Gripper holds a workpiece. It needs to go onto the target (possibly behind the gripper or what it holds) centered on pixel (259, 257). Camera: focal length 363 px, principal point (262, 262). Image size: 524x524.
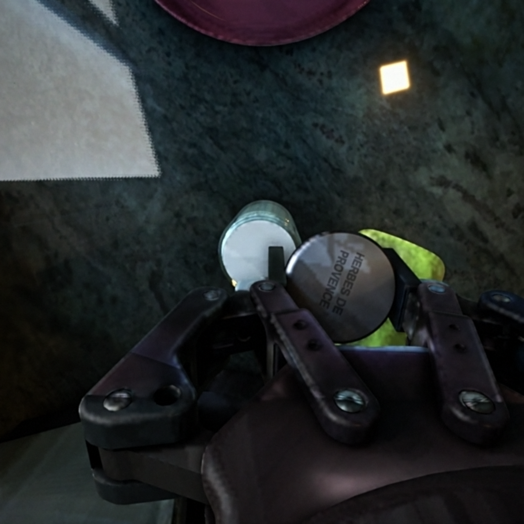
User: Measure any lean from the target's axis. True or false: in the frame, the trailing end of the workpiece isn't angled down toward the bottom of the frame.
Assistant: True

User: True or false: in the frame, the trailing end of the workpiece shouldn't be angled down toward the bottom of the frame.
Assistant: False

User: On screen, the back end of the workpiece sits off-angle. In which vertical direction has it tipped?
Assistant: Up

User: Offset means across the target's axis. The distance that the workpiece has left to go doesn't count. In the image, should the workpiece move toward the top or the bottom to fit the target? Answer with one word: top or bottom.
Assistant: top

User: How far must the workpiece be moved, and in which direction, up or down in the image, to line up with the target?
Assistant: 5.6 mm up

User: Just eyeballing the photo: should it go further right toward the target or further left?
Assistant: It should go further left.

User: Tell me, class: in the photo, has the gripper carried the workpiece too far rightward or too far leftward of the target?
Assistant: It has carried it too far rightward.

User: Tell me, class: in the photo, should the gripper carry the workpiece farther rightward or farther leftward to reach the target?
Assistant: It should carry it farther leftward.
